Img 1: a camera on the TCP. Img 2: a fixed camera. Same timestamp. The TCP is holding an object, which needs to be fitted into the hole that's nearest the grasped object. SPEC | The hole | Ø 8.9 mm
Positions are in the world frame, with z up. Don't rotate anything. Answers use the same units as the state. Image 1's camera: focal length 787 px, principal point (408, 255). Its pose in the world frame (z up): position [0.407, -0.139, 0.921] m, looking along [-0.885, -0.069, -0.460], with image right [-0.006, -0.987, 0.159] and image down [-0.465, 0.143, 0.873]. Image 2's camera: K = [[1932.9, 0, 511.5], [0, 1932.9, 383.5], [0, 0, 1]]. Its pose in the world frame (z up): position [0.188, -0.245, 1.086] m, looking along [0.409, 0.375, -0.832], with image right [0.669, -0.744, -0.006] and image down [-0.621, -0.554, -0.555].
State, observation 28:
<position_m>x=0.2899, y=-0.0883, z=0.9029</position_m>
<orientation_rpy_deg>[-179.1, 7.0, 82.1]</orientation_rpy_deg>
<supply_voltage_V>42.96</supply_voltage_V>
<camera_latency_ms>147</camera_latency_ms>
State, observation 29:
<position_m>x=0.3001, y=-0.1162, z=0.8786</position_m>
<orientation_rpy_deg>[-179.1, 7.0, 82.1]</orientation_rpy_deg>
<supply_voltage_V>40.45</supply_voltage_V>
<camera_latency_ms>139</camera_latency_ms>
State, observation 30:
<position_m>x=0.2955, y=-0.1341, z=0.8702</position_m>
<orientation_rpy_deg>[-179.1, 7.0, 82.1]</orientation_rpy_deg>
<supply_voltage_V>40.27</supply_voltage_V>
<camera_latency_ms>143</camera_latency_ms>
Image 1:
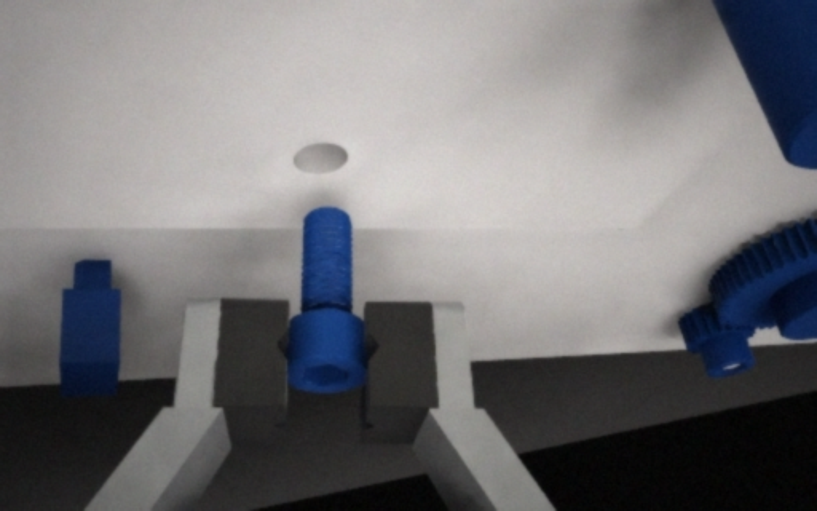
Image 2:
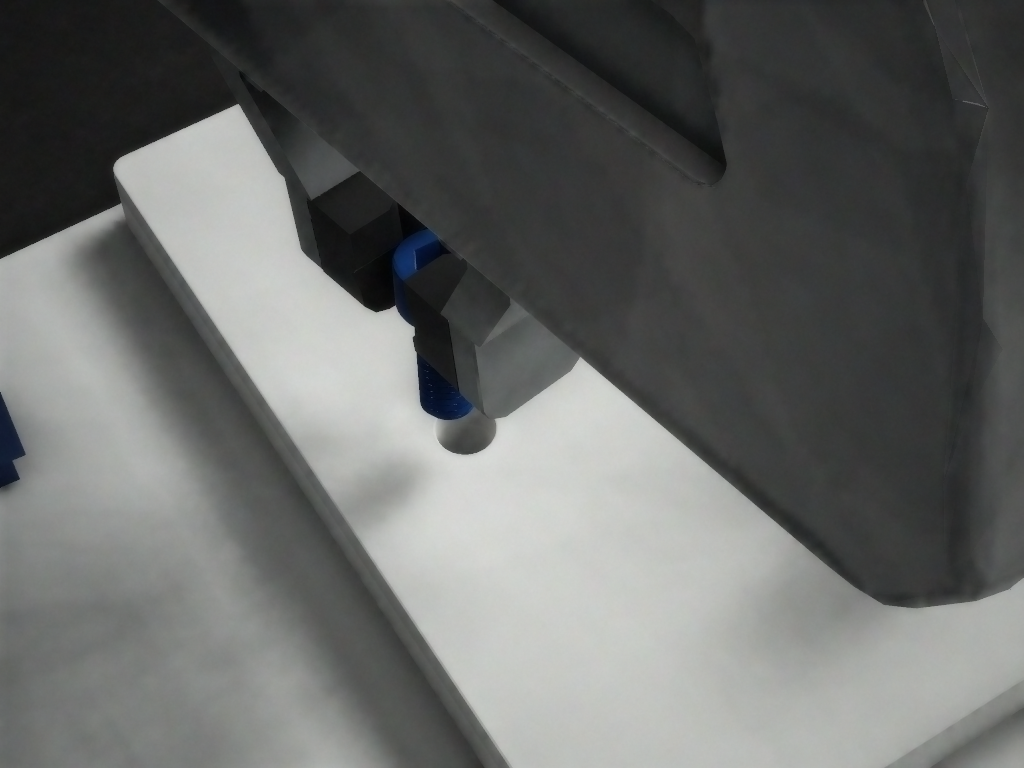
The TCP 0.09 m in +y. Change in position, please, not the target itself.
x=0.0000, y=0.0900, z=0.0000
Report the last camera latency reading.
143 ms
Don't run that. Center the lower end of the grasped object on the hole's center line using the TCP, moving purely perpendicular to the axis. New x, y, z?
x=0.2985, y=-0.1344, z=0.8702
